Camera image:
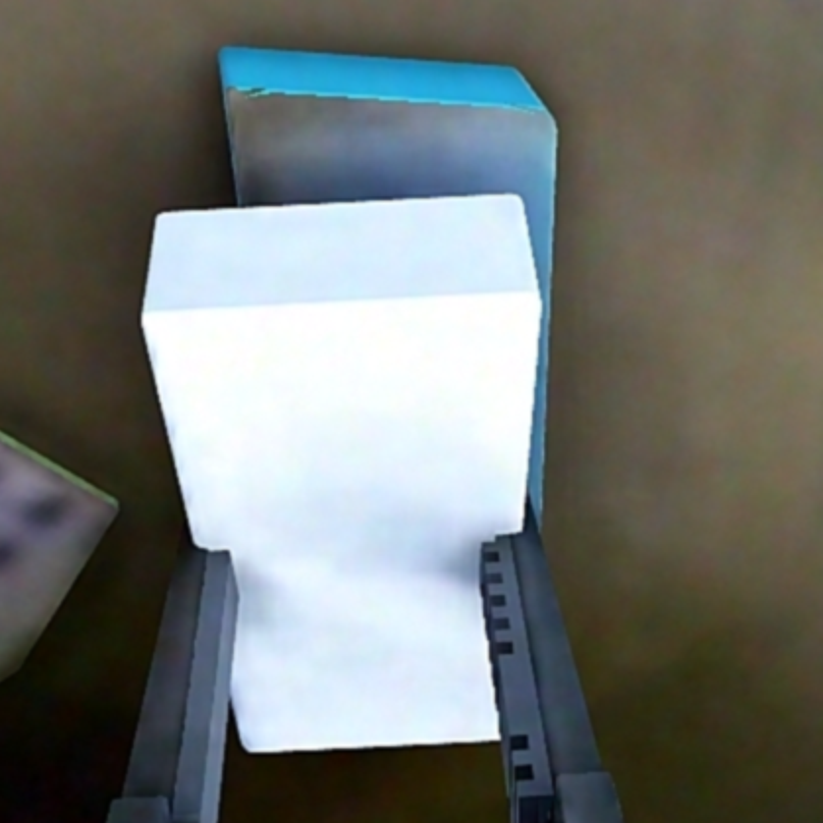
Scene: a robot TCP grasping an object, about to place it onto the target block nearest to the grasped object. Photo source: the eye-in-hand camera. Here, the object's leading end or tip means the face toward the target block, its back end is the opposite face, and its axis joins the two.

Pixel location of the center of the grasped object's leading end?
[360, 464]
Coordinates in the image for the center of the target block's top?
[406, 396]
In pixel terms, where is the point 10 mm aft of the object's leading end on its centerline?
[362, 520]
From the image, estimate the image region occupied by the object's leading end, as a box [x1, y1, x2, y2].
[155, 193, 521, 653]
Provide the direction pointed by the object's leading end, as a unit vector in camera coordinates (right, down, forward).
[-0.04, -0.66, 0.75]
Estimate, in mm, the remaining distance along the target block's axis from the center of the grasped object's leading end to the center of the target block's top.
16.8 mm
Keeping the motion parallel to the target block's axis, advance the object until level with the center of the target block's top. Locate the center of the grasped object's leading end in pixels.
[344, 400]
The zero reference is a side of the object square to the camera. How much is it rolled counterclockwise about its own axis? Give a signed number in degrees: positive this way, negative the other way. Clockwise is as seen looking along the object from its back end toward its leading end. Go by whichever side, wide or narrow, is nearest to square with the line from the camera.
2
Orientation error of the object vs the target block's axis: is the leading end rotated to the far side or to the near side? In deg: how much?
Near side, 12 degrees
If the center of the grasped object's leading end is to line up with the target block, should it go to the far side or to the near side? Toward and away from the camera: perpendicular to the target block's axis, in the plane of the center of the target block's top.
Far side
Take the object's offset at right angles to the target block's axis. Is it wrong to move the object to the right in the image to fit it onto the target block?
No
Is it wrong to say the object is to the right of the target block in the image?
Yes
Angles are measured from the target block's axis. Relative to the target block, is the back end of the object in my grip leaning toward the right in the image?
No
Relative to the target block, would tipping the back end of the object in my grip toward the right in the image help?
Yes
